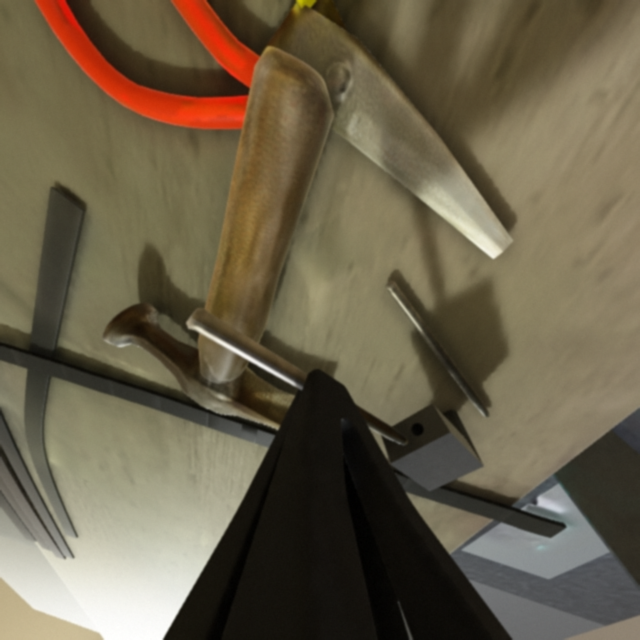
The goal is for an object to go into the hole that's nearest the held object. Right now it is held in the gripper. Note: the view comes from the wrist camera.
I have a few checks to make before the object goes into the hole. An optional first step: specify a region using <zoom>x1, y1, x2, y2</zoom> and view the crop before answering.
<zoom>350, 370, 450, 470</zoom>
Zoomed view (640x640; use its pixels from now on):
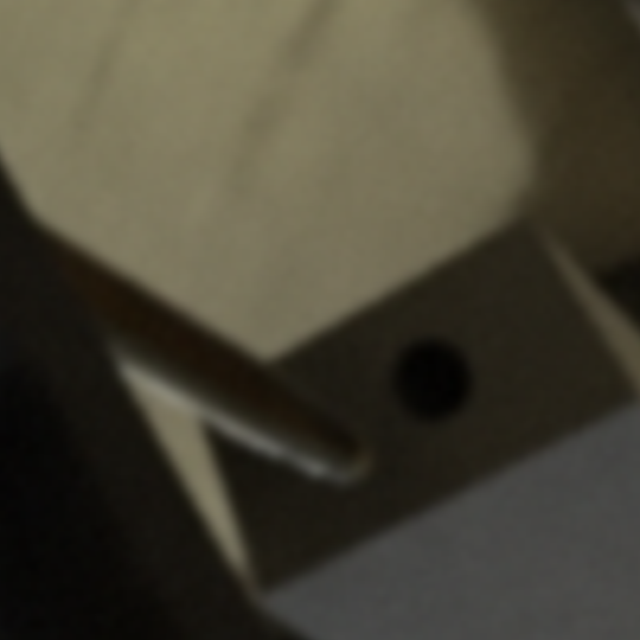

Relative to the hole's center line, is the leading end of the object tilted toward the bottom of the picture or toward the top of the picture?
up

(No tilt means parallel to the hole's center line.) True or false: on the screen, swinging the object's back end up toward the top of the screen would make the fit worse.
False

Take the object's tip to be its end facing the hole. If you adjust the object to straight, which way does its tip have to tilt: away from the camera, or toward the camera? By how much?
Toward the camera, 5 degrees

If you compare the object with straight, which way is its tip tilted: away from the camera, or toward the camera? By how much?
Away from the camera, 5 degrees
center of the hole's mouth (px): [431, 379]
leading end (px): [345, 453]
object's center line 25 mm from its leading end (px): [140, 332]
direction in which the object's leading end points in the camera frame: [0.66, 0.55, 0.50]
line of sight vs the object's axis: 29 degrees
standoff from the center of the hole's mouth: 0.001 m
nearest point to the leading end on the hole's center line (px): [423, 372]
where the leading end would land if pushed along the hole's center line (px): [352, 459]
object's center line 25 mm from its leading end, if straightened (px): [134, 281]
